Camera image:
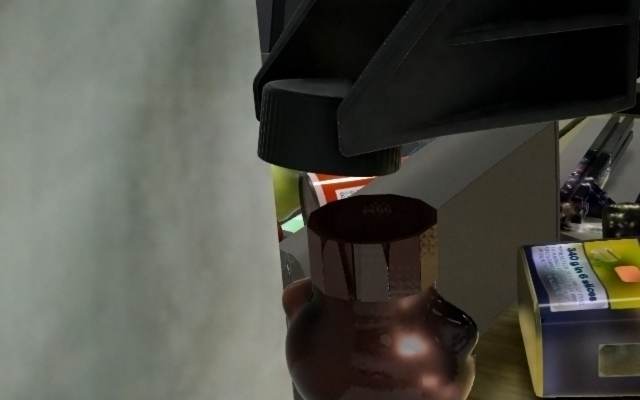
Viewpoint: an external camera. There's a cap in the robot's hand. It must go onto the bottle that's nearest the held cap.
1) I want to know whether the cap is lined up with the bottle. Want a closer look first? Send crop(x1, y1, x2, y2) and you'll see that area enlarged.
crop(220, 0, 580, 360)
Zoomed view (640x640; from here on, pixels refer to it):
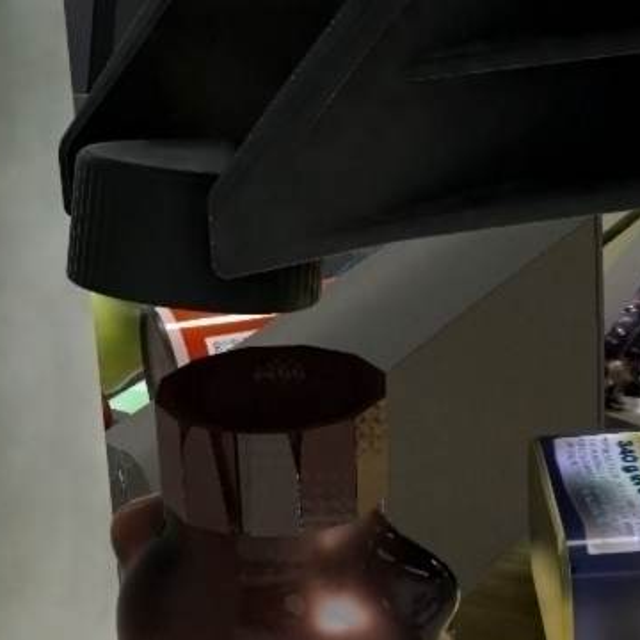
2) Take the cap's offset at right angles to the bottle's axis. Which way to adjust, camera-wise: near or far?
Near.
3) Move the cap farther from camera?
No
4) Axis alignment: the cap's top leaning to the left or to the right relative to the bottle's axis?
Right
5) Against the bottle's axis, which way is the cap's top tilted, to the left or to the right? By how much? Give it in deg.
Right, 9.0 deg
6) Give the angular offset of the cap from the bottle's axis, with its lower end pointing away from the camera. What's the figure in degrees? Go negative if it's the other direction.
-6.5
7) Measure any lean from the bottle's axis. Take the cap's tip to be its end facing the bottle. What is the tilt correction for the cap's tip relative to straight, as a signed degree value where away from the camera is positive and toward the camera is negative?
+6.5°
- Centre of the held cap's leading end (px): [191, 288]
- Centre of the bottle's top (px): [271, 387]
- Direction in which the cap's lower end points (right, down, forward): [-0.09, 0.96, 0.26]
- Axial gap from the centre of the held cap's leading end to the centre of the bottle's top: 10.7 mm
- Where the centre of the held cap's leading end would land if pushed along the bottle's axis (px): [196, 354]
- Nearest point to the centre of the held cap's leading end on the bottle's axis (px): [267, 317]
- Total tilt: 11.1 deg
